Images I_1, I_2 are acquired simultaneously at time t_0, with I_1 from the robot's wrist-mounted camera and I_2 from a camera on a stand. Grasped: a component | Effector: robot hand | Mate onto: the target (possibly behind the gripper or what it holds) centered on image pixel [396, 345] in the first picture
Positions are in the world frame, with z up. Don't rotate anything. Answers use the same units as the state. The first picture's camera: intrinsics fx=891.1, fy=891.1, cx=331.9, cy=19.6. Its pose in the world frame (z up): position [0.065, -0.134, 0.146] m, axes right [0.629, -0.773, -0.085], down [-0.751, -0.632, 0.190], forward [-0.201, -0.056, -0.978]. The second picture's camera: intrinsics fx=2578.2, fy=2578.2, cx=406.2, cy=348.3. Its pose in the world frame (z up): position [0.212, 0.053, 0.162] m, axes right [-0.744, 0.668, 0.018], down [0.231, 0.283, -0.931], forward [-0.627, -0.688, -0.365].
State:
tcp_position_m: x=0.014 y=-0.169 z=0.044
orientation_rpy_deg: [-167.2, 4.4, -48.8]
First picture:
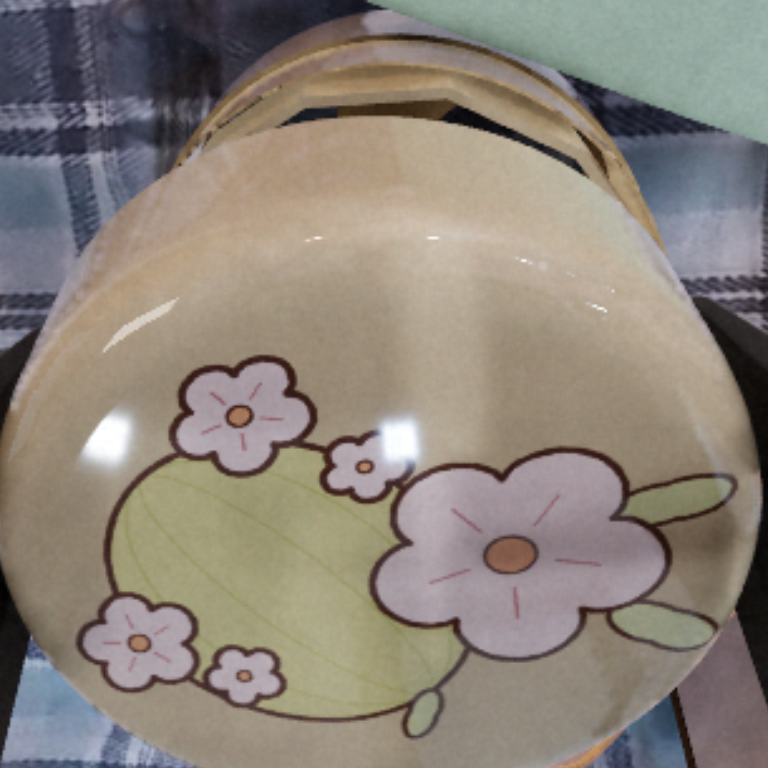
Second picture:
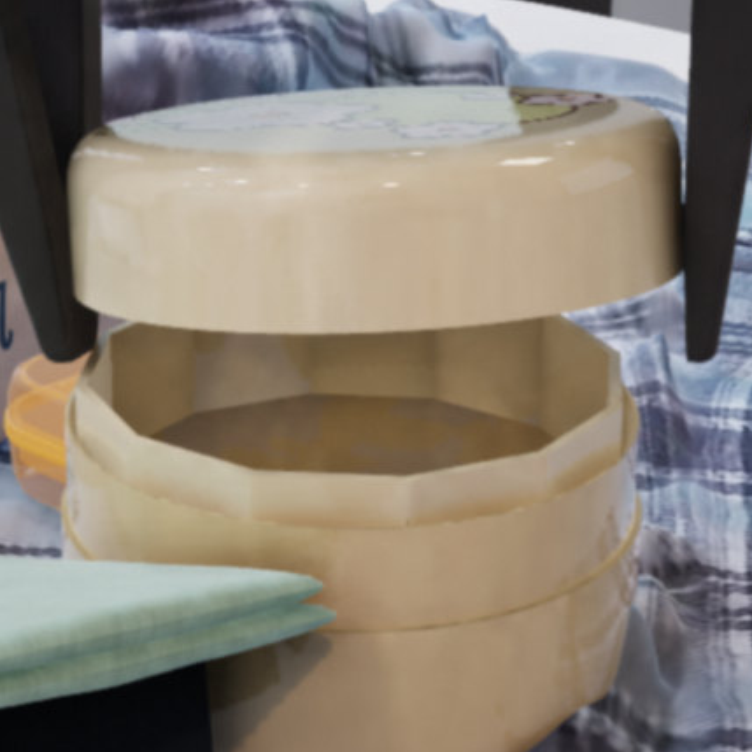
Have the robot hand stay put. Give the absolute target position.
x=0.014 y=-0.169 z=0.044

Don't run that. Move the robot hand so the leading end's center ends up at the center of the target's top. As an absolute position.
x=0.017 y=-0.171 z=0.031
